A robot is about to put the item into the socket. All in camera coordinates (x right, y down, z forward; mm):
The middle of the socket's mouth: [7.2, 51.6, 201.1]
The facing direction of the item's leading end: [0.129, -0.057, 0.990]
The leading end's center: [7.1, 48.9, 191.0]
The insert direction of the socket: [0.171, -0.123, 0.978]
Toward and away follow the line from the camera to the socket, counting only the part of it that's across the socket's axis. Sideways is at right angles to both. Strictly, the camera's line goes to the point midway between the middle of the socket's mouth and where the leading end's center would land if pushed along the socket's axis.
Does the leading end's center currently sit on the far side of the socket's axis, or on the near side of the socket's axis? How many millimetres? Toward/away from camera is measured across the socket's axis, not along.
4.2 mm to the near side

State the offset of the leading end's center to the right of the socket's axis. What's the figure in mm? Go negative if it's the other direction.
0.2

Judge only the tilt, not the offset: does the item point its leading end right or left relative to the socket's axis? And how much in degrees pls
1° left

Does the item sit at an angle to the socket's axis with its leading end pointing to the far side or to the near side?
Far side
